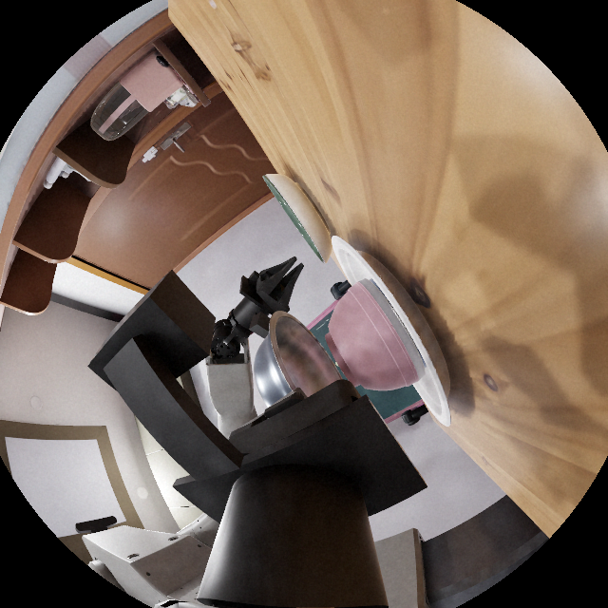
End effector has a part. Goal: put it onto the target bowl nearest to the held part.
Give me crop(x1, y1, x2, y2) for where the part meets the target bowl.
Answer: crop(210, 270, 430, 490)
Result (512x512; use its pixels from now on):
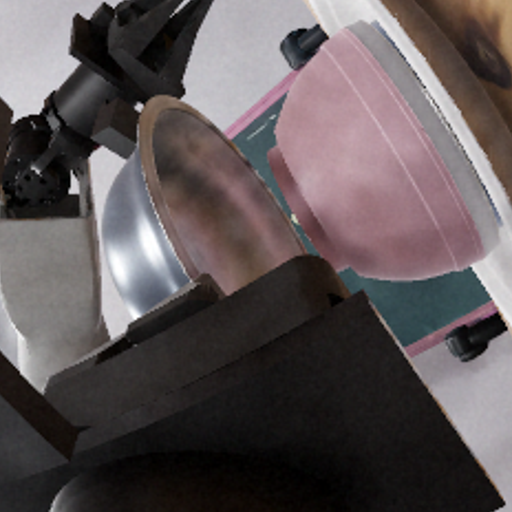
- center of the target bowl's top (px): (303, 211)
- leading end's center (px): (252, 232)
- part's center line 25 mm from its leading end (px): (209, 257)
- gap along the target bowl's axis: 25.0 mm
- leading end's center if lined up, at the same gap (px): (258, 237)
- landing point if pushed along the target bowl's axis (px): (298, 205)

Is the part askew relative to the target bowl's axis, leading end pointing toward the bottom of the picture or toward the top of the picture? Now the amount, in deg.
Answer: 1 deg up

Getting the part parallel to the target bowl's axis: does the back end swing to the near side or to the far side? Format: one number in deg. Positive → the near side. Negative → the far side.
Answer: 5

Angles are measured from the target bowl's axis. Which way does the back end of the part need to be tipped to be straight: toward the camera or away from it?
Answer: The back end needs to be tipped toward the camera.
